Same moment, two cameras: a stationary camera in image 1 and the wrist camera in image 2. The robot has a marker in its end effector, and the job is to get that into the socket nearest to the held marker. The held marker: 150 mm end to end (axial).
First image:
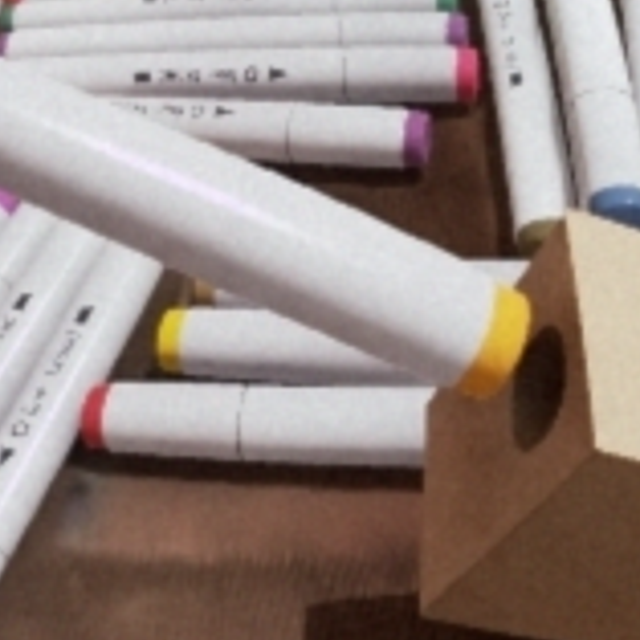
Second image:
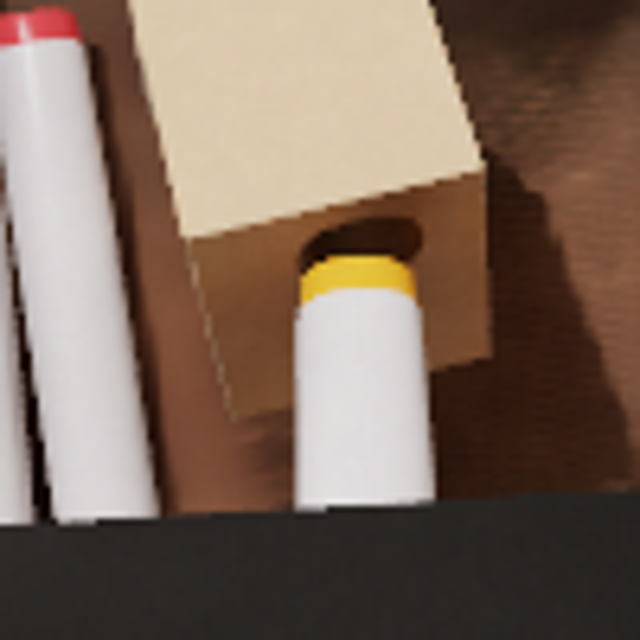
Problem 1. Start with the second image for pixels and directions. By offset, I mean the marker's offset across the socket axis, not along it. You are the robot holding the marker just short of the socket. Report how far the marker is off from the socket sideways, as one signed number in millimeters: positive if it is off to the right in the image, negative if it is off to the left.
-1.4 mm
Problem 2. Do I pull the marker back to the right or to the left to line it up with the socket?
right
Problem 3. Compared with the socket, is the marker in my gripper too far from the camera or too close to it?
It's too close to the camera.
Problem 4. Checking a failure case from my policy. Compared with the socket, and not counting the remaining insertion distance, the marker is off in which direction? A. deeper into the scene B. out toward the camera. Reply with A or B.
B
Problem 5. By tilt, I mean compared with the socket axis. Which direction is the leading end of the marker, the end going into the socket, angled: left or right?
right
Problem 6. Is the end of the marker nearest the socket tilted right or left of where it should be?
right
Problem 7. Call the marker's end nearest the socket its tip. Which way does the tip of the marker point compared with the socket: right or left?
Right
